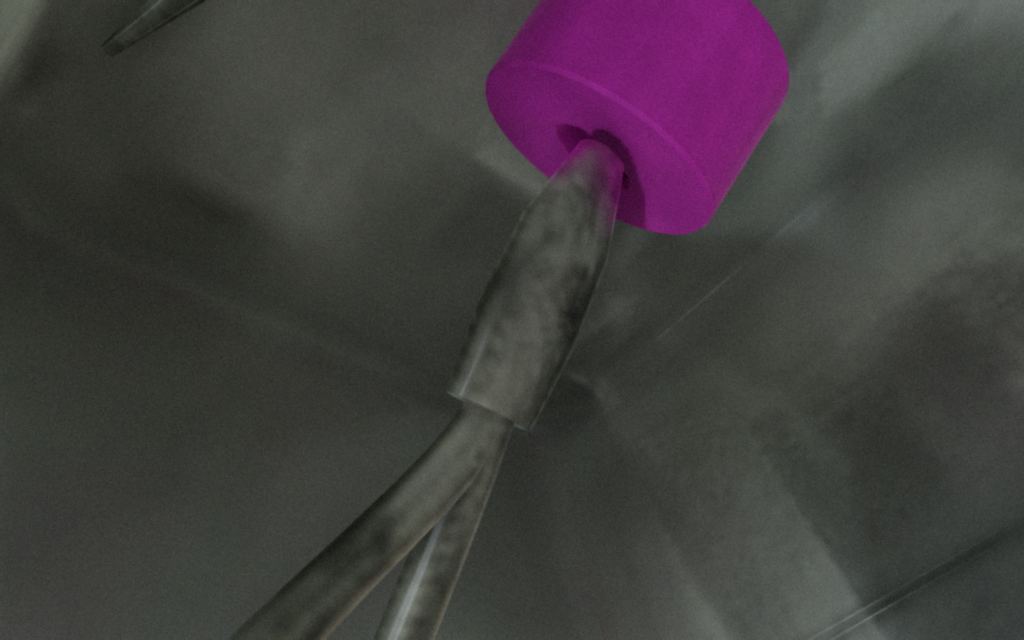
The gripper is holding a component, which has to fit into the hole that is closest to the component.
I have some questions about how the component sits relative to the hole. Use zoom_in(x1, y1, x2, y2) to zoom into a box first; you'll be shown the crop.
zoom_in(290, 0, 780, 490)
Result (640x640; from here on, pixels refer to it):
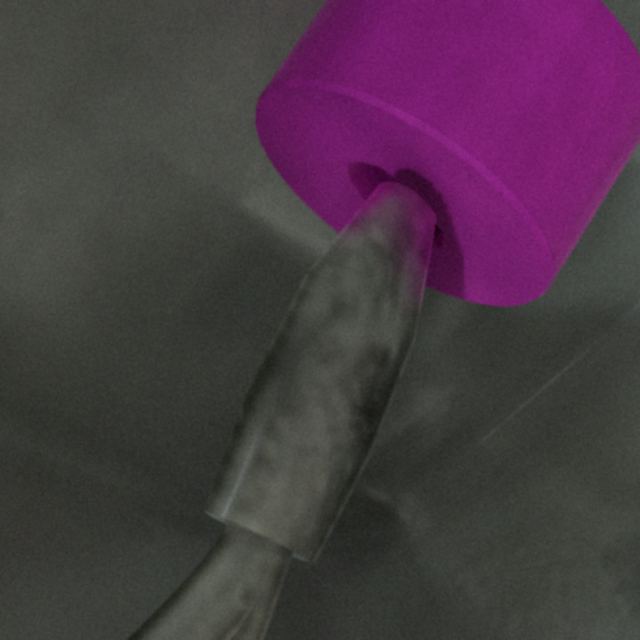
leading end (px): (408, 202)
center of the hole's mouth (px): (395, 206)
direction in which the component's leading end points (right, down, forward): [0.40, -0.90, 0.19]
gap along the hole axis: 3 mm
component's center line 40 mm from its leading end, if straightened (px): (171, 562)
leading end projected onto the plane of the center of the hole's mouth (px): (424, 178)
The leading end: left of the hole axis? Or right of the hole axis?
right
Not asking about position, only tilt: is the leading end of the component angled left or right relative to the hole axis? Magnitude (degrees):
left, 9°
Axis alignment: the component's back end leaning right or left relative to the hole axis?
right
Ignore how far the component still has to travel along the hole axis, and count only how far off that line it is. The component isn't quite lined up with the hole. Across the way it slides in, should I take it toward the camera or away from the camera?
away
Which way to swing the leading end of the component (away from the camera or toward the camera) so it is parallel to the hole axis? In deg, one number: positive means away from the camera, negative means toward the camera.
-3
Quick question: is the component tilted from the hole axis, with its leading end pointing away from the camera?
yes
